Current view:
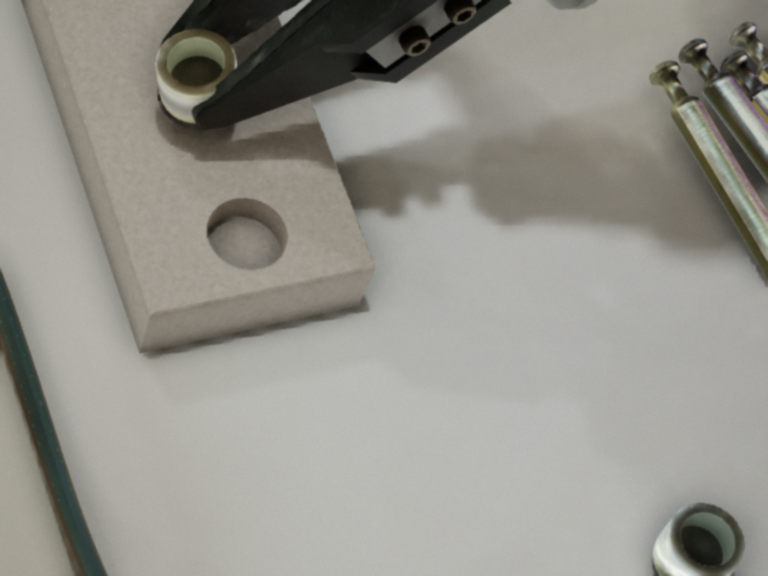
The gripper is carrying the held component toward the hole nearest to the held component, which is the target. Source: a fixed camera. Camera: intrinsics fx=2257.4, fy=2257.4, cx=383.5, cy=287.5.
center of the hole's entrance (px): [197, 95]
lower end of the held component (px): [199, 94]
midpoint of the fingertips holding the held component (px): [175, 97]
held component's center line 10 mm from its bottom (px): [196, 66]
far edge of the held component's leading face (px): [207, 63]
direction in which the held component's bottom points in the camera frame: [-0.02, 0.45, 0.89]
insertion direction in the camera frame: [-0.22, 0.47, 0.85]
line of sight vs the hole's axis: 34°
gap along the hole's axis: 7.1 mm
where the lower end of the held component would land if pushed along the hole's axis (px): [193, 114]
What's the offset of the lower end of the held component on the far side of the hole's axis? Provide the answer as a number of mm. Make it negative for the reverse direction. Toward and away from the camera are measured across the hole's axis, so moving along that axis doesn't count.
-4.5
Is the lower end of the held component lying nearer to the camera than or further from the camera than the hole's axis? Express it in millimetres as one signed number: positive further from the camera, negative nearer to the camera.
-4.5
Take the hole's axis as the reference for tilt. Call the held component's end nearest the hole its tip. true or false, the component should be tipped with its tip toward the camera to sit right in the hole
true
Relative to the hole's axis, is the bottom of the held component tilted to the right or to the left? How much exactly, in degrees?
11° right
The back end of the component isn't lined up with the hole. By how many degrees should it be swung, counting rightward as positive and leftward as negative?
+11°
